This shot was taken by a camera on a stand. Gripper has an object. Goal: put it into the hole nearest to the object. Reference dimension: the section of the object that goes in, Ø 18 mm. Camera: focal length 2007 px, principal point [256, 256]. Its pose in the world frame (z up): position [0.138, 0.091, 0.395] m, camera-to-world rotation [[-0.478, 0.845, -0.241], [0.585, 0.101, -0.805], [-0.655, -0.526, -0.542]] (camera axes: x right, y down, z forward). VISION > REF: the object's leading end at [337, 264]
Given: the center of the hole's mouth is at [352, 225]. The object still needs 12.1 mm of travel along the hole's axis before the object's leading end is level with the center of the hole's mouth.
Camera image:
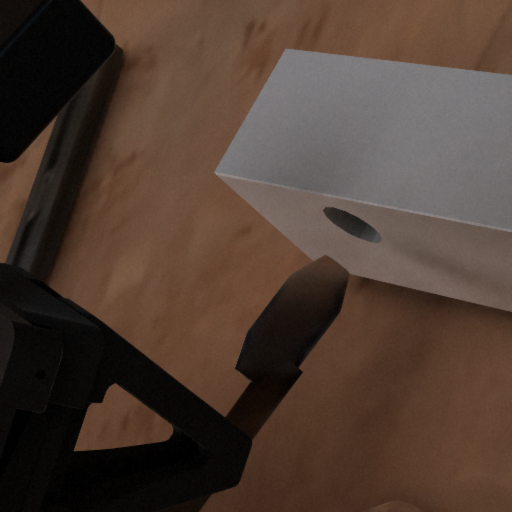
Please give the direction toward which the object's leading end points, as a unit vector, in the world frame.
[-0.98, 0.19, -0.02]
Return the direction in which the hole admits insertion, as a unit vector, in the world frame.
[-1.00, 0.00, 0.00]
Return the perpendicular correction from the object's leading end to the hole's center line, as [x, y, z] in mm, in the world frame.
[0.0, -0.5, 1.5]
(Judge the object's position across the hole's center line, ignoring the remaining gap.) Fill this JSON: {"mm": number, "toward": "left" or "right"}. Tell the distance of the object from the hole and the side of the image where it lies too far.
{"mm": 1.5, "toward": "right"}
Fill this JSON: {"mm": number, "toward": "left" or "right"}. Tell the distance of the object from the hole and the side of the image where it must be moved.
{"mm": 1.5, "toward": "left"}
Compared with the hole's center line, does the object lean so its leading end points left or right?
right
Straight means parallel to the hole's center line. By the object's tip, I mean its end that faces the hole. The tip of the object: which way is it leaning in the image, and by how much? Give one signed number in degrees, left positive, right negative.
-7.4°
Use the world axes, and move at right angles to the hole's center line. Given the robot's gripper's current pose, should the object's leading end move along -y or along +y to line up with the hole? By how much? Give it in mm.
-y, 0.5 mm
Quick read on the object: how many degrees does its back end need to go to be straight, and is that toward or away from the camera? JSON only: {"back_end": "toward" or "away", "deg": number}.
{"back_end": "toward", "deg": 8.3}
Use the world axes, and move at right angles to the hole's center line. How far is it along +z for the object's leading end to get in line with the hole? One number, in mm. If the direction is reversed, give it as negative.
1.5
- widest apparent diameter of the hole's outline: 66 px
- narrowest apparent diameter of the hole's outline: 18 px
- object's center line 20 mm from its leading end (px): [295, 320]
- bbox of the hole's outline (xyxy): [323, 207, 381, 242]
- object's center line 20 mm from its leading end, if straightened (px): [303, 324]
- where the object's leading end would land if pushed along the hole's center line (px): [357, 228]
